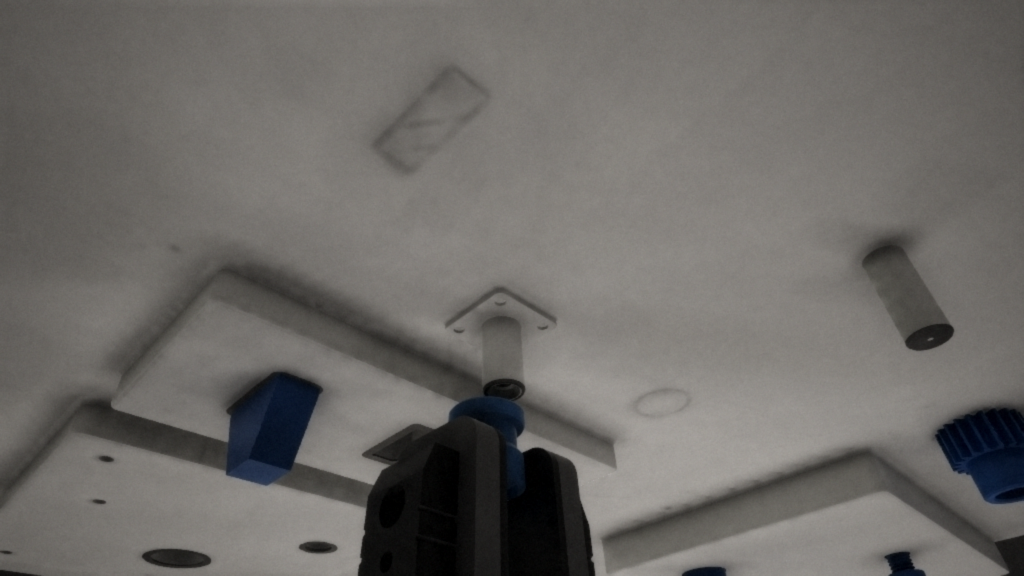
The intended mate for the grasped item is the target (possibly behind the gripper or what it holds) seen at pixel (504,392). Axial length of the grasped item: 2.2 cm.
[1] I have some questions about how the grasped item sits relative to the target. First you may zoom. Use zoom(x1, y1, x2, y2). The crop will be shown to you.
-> zoom(410, 310, 560, 460)
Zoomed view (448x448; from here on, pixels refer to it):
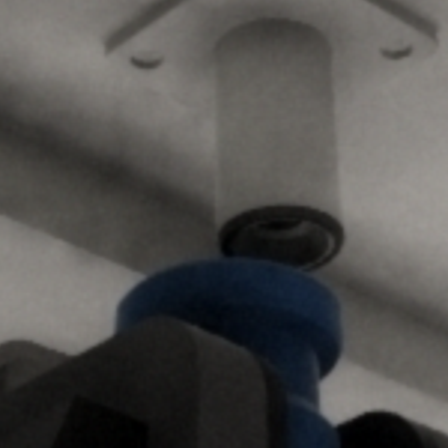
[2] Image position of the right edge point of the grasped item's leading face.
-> (340, 306)
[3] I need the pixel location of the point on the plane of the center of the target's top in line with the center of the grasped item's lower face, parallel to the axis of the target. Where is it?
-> (227, 258)
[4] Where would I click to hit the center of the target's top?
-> (280, 246)
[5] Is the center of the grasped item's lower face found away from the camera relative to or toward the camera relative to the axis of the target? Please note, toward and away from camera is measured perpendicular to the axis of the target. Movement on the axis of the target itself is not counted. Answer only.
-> away
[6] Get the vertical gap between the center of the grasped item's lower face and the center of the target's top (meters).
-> 0.0037 m
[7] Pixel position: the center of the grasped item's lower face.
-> (228, 309)
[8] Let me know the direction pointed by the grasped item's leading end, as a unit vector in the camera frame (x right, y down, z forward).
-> [-0.04, -0.77, 0.64]
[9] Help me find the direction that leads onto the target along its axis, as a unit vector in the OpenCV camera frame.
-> [-0.05, -0.77, 0.64]
